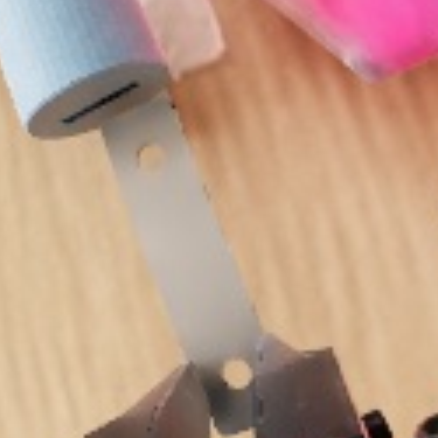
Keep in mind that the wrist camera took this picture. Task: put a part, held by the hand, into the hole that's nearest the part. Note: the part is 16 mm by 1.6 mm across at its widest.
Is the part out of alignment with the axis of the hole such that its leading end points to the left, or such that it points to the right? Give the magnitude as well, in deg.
3.9° right

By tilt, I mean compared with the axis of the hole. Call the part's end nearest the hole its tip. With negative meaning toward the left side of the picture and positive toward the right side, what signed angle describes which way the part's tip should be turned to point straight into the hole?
-3.9°

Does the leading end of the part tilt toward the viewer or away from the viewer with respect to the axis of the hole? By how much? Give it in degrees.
2.3° away

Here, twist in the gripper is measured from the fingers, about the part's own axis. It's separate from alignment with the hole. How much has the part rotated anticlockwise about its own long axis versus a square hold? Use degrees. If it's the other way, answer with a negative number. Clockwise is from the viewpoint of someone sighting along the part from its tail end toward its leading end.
3.1

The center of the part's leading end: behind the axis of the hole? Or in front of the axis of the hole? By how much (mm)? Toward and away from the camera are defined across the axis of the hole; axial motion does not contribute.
Unclear from this view: somewhere between 6 mm in front and 4 mm behind. I'd look again from closer, or from another side.

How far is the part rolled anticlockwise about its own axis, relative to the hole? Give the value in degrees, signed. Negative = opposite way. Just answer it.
-2.8

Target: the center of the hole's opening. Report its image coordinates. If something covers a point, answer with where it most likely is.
[100, 103]

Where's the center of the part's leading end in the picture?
[133, 109]

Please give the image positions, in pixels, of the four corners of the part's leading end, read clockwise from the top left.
[98, 124], [166, 93], [168, 95], [100, 125]

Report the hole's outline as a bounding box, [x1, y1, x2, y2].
[59, 81, 140, 124]

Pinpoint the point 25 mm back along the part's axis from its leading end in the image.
[175, 222]

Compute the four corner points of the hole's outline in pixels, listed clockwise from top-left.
[59, 121], [134, 81], [140, 85], [67, 124]

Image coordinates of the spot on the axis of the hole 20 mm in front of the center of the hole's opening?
[138, 191]

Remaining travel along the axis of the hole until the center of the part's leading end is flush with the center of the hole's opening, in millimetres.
3 mm

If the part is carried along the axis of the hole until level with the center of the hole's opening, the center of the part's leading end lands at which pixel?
[126, 95]

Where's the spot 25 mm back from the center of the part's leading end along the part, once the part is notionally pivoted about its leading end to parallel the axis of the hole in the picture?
[183, 219]
